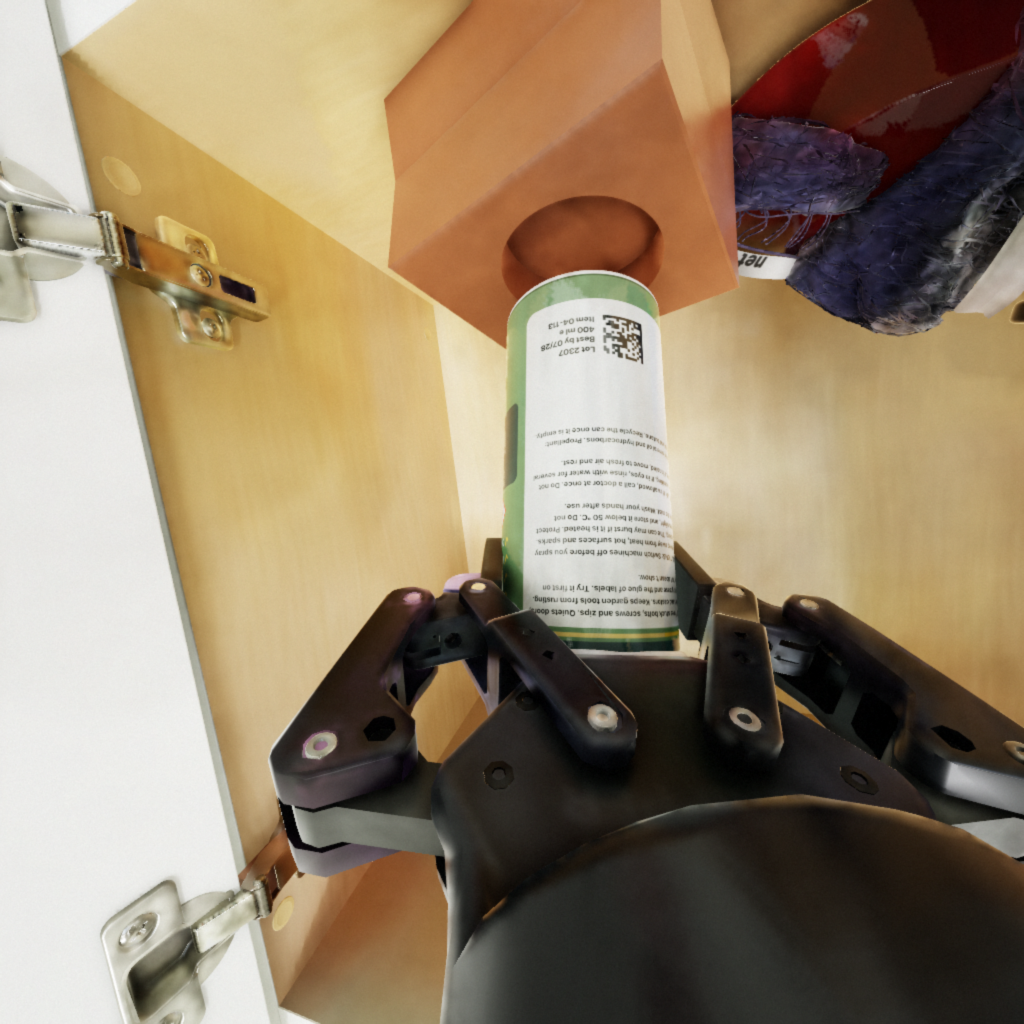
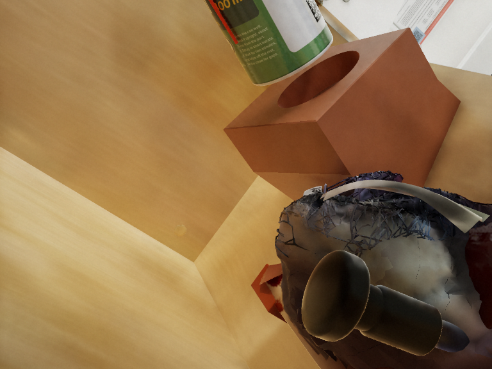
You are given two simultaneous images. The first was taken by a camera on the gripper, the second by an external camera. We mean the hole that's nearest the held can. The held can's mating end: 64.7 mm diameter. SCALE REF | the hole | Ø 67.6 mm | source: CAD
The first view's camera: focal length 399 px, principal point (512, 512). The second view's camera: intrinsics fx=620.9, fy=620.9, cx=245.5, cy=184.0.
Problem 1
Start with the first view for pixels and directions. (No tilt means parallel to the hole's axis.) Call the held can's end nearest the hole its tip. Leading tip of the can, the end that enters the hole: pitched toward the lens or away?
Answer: Away
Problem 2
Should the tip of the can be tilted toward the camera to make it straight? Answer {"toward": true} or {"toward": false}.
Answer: {"toward": true}
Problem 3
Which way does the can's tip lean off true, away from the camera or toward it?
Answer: Away
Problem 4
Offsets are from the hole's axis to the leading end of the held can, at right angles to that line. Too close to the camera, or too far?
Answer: Too far.
